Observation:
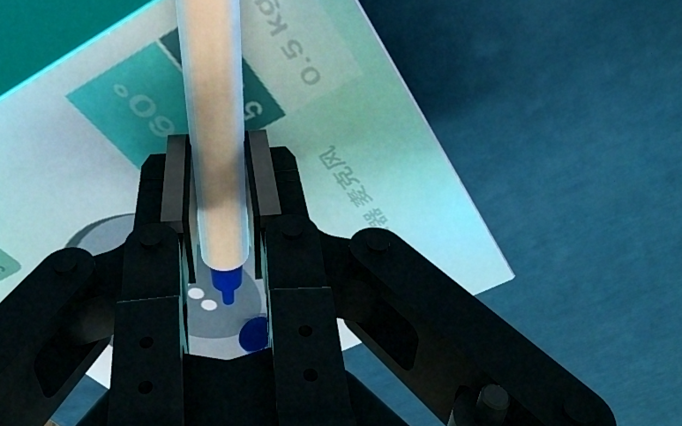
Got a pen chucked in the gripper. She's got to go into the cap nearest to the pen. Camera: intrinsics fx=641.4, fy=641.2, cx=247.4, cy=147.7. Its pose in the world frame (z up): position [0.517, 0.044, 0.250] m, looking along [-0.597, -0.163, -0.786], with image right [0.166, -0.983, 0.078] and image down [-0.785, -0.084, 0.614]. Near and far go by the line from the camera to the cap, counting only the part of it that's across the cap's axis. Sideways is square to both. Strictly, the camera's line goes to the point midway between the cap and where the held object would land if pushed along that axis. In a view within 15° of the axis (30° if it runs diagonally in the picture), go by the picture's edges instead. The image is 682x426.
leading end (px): (228, 300)
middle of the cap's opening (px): (256, 333)
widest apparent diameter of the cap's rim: 37 px
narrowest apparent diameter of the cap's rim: 29 px
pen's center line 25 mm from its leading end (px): (224, 247)
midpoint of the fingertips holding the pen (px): (219, 172)
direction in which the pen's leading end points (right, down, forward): [0.03, 0.80, 0.60]
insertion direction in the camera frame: [0.40, 0.70, 0.59]
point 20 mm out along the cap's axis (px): (233, 302)
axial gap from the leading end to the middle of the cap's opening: 24.3 mm
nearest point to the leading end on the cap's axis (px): (228, 295)
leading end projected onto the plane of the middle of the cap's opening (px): (257, 338)
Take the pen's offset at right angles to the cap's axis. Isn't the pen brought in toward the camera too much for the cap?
Yes
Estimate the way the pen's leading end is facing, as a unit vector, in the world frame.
[-0.98, -0.19, 0.02]
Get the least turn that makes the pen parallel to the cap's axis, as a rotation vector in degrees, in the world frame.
[1, -1, 22]
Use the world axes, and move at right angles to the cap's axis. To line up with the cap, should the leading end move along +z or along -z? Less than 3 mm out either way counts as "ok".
ok
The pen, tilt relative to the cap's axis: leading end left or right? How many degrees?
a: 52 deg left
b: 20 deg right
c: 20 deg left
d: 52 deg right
c
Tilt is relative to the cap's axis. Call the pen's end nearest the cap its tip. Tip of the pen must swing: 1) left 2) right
2
